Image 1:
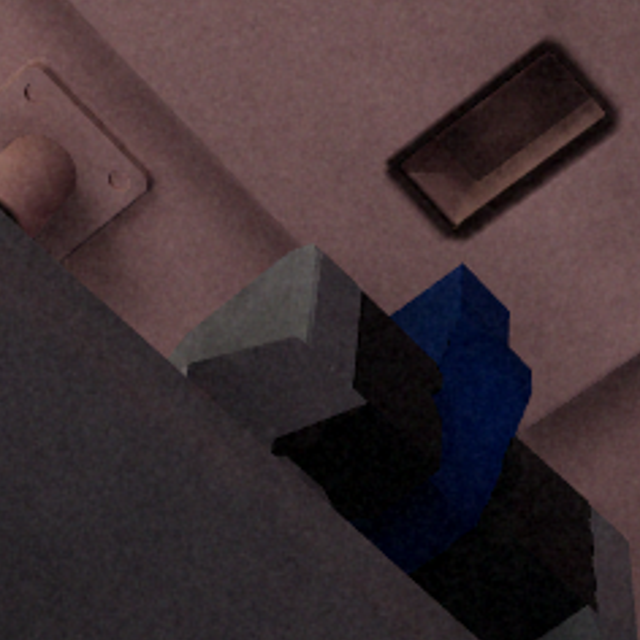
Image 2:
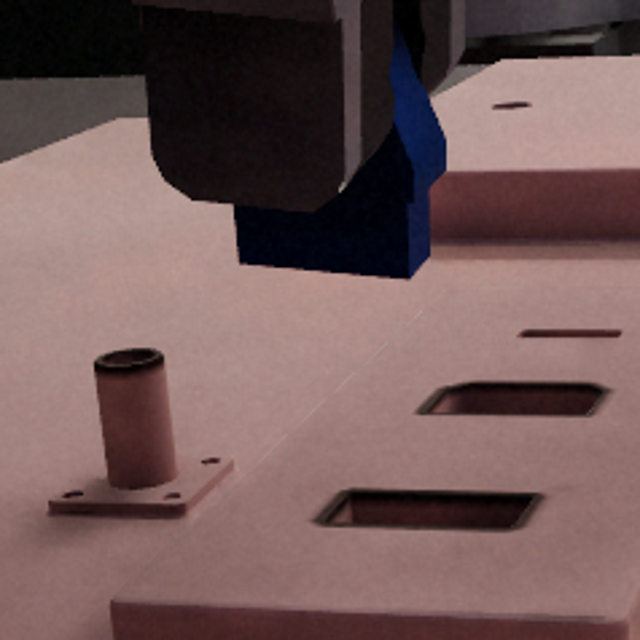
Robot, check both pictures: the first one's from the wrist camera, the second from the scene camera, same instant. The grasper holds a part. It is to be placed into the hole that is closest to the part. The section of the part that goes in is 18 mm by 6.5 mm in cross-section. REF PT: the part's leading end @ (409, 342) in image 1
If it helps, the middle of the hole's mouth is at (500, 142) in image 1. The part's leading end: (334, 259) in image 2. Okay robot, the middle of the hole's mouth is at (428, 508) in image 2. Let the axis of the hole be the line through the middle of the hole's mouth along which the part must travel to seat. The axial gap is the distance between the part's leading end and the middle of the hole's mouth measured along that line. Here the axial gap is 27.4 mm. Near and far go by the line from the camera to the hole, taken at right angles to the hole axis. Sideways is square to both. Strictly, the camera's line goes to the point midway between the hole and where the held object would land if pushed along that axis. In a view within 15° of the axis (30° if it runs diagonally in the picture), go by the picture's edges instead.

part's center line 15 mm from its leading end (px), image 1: (399, 444)
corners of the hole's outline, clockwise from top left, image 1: (394, 167), (548, 50), (608, 116), (453, 231)
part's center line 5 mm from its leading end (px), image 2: (332, 212)
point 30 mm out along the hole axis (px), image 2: (405, 226)
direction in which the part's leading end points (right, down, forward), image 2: [0.01, 0.91, 0.42]
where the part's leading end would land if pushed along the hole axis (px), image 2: (358, 519)
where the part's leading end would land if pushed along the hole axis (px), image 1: (474, 204)

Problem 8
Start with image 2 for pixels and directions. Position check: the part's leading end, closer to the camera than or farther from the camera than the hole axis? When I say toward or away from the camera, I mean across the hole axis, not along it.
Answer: closer

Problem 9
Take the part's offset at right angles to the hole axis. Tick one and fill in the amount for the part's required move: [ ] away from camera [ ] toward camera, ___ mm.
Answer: Away from camera, 1.1 mm

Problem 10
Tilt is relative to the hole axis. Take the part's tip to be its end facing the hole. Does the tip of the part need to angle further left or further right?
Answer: Further right

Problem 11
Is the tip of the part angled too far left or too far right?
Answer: Too far left

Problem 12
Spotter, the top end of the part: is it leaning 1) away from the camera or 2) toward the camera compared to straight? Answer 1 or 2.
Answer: 2
